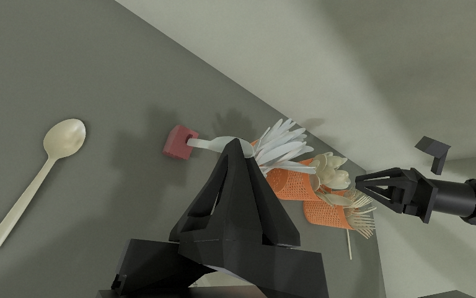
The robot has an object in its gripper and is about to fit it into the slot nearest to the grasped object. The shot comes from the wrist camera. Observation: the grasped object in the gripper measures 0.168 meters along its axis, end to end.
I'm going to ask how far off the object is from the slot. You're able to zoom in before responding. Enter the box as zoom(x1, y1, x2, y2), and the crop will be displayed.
zoom(130, 90, 230, 190)
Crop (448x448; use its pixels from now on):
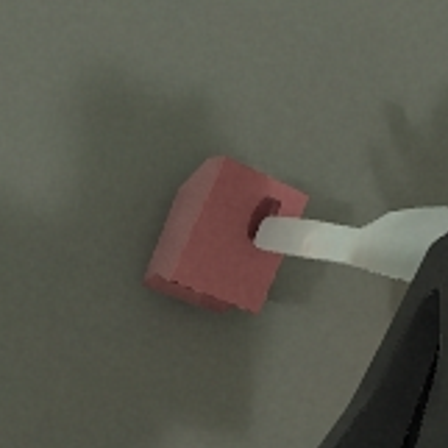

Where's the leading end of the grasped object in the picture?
[261, 231]

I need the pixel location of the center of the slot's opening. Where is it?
[262, 219]

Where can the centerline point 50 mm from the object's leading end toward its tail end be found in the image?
[307, 239]

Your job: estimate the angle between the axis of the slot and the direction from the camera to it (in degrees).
15°

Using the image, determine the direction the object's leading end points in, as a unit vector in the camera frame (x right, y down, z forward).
[-0.51, -0.08, 0.86]

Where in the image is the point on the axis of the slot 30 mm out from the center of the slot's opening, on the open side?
[288, 223]

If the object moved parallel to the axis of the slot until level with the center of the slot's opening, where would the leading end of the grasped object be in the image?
[259, 231]

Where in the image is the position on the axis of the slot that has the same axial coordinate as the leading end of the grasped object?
[264, 219]

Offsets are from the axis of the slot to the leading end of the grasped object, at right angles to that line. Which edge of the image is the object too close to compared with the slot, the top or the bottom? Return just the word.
bottom

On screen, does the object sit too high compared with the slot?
No
